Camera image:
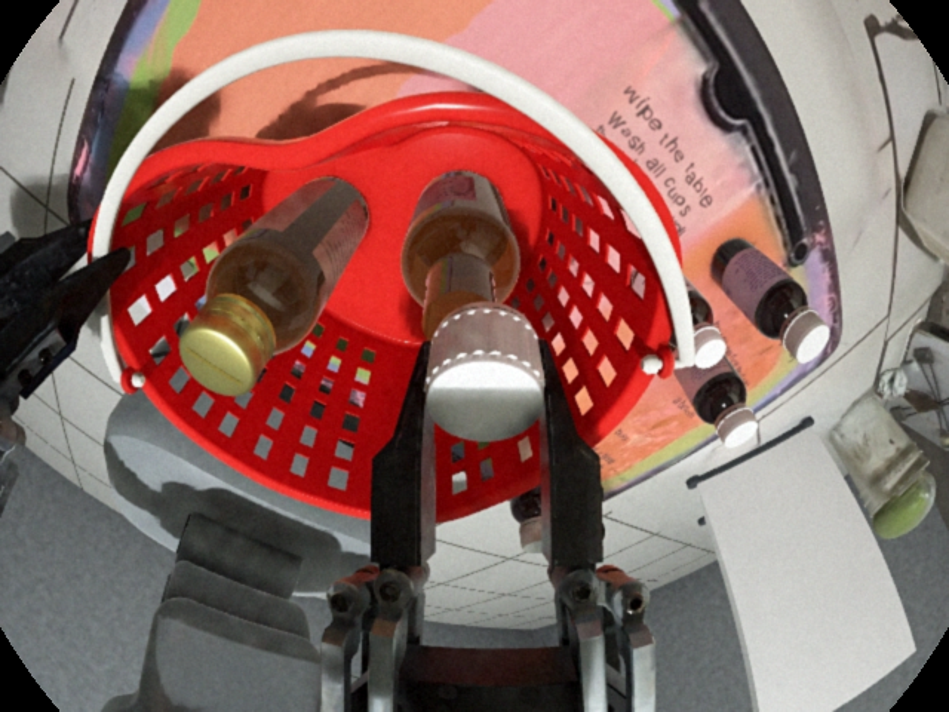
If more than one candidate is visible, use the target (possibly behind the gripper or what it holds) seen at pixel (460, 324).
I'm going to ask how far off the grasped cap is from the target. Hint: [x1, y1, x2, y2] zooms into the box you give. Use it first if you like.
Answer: [390, 250, 590, 450]
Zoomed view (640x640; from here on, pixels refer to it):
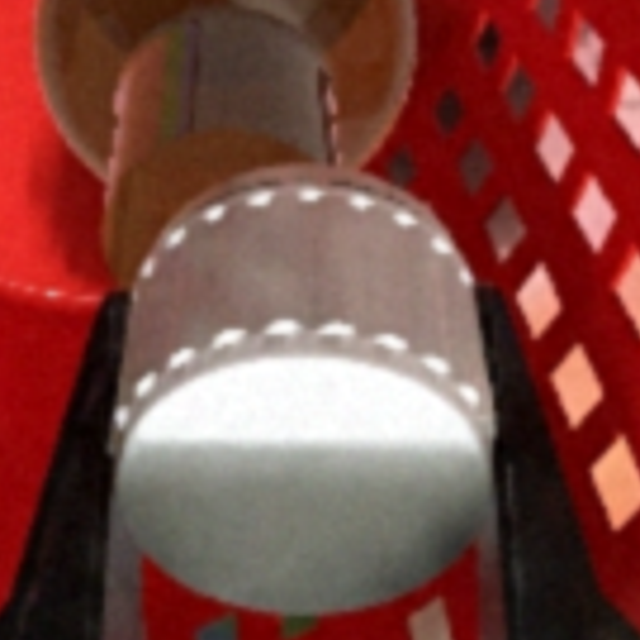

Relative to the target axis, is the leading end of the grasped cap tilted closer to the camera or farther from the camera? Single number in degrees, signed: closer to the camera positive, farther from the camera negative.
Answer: -0.3

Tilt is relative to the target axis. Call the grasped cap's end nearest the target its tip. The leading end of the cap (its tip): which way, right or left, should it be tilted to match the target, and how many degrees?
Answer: Left, 3.5°

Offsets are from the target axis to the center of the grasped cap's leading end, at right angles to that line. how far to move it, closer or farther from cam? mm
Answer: closer, 3.7 mm

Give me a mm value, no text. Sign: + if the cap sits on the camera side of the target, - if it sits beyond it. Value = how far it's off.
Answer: -3.7

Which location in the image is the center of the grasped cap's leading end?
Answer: (304, 301)

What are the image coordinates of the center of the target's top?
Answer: (225, 238)

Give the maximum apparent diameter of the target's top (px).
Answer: 245 px

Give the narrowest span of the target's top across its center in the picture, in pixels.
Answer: 203 px

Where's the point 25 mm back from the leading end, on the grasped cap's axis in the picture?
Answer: (303, 498)

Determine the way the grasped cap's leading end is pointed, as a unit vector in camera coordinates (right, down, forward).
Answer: [0.03, -0.64, 0.77]

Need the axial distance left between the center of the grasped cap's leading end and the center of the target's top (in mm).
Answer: 5.6 mm

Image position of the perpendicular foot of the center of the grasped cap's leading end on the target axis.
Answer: (226, 273)

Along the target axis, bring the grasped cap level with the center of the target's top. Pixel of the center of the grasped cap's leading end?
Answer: (301, 265)
